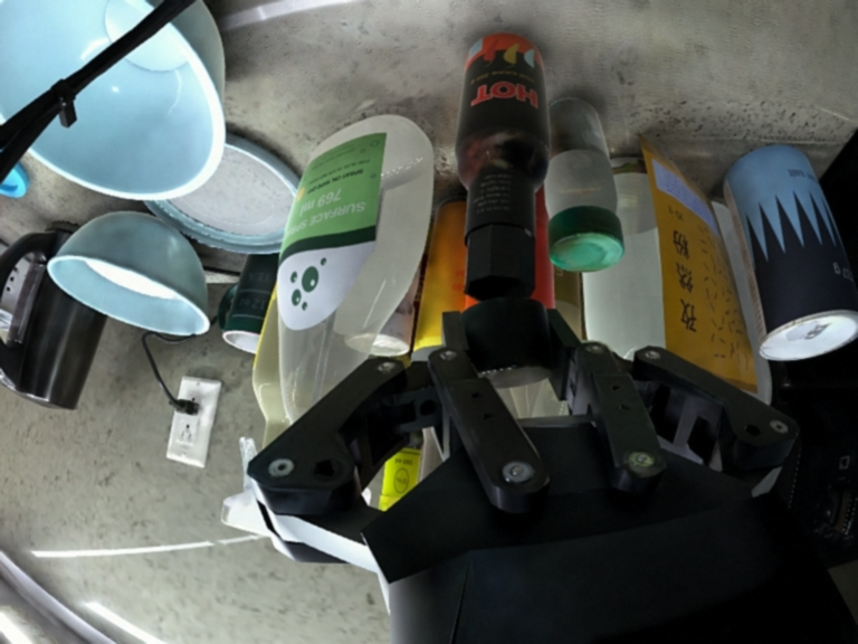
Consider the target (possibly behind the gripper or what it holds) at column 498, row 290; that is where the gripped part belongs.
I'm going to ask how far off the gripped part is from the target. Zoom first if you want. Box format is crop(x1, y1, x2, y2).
crop(380, 240, 580, 440)
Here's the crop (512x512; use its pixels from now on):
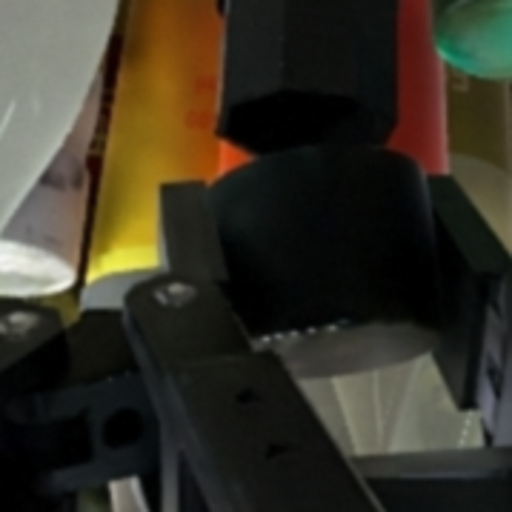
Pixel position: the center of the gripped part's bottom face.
[313, 190]
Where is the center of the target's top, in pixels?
[304, 128]
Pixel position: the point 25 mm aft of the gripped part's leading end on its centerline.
[332, 352]
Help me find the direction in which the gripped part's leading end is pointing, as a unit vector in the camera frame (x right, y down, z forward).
[-0.05, -0.93, 0.36]
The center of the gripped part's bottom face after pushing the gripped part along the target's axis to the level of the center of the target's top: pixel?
[316, 133]
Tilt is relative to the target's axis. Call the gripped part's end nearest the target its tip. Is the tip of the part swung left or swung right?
It's swung left.
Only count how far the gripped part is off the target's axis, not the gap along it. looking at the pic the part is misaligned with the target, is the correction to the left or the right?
to the left
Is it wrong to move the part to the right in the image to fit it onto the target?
Yes
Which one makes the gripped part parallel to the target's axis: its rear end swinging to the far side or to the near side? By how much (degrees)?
Near side, 1 degree
